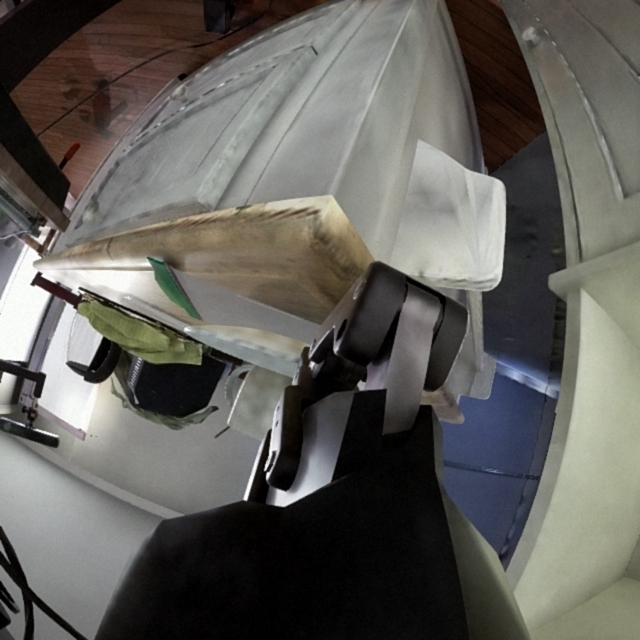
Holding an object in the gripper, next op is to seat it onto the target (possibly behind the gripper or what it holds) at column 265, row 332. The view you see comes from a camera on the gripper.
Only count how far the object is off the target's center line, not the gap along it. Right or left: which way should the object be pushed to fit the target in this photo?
It should be pushed to the left.
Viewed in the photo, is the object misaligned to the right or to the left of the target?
Right
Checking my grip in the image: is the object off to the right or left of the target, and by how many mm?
Right, 28 mm
